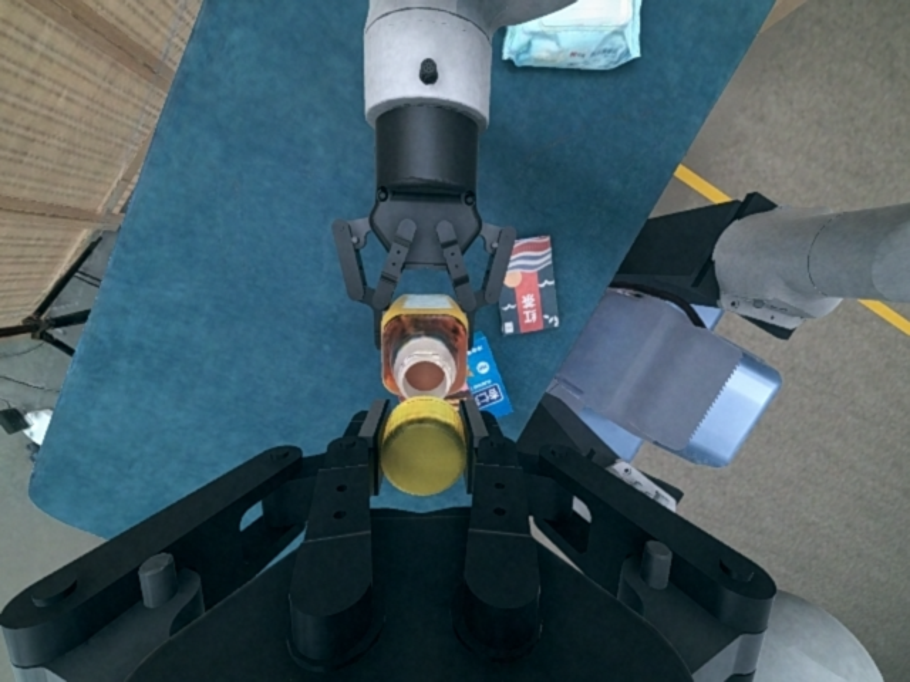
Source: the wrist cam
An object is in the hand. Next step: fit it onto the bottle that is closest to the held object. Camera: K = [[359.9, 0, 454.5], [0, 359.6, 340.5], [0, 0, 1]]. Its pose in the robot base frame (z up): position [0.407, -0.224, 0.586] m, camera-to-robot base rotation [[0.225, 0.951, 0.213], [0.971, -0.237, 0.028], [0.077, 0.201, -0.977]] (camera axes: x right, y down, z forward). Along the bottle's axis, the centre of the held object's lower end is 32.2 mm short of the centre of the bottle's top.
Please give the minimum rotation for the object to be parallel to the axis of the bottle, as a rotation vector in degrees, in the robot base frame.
[-2, -4, 0]
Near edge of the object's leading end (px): (425, 394)
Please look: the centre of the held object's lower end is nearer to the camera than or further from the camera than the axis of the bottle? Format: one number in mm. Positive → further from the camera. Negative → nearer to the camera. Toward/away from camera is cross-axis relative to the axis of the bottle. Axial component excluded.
+9.5
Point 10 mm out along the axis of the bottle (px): (424, 389)
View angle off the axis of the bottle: 18°
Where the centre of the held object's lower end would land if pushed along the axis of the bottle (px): (425, 400)
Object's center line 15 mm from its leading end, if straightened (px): (424, 448)
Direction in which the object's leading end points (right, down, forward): [-0.07, -0.28, 0.96]
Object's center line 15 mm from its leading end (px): (424, 450)
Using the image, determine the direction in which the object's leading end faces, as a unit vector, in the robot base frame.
[-0.07, 0.03, -1.00]
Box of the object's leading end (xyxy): [386, 394, 462, 462]
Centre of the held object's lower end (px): (424, 429)
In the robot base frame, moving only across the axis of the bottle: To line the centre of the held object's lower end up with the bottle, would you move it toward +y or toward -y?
+y
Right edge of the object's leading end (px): (462, 429)
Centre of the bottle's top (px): (425, 382)
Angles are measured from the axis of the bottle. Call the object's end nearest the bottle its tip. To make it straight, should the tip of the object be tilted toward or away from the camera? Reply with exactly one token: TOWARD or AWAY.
AWAY
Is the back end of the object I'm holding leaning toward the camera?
No.
